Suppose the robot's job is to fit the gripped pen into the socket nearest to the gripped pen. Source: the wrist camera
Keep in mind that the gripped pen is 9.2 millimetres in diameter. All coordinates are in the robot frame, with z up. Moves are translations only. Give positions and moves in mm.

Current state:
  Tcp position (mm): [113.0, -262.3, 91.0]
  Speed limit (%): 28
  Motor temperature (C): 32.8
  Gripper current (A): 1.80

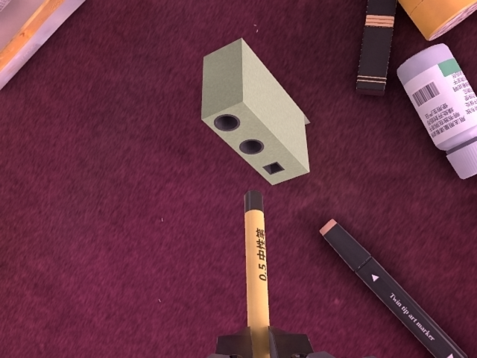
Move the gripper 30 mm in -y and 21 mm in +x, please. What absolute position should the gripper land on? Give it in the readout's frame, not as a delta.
[134.0, -292.3, 91.0]
